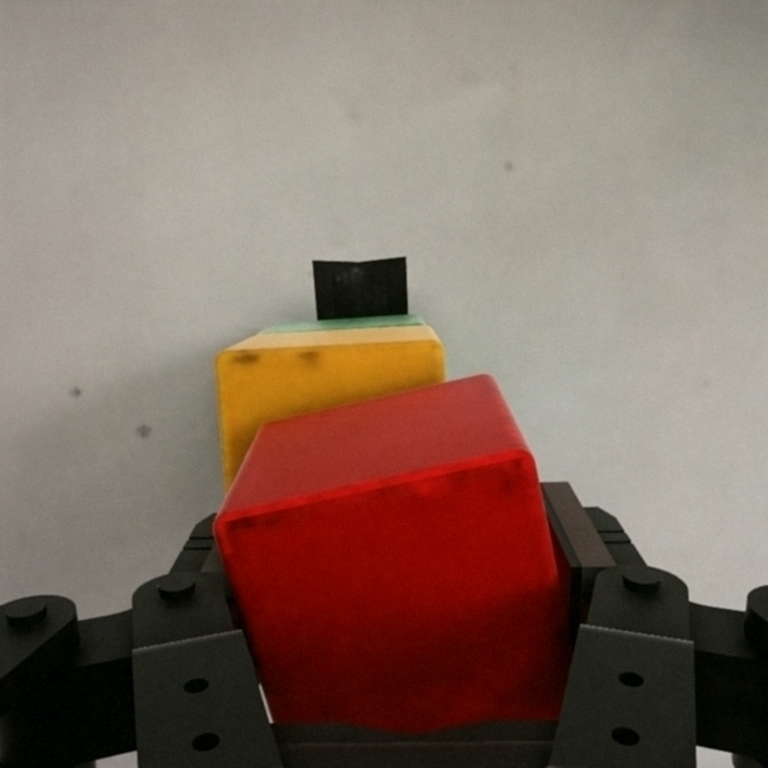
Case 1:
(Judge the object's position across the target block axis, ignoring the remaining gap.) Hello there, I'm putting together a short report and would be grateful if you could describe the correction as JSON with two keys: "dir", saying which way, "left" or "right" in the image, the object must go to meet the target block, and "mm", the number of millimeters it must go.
{"dir": "left", "mm": 13.8}
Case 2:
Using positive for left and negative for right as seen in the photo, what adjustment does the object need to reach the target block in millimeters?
+13.8 mm
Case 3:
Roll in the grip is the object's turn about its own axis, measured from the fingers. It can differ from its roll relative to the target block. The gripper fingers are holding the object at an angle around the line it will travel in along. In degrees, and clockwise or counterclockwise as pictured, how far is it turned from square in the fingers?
12 degrees, counterclockwise
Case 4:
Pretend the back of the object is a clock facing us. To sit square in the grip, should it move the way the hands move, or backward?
It should move the way the hands move, 12°.
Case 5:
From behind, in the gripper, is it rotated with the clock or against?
against
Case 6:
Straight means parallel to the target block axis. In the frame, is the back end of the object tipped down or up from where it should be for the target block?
down
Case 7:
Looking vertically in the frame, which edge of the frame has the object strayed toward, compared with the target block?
The bottom edge
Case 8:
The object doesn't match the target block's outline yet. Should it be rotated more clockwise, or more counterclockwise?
It should be rotated more clockwise.
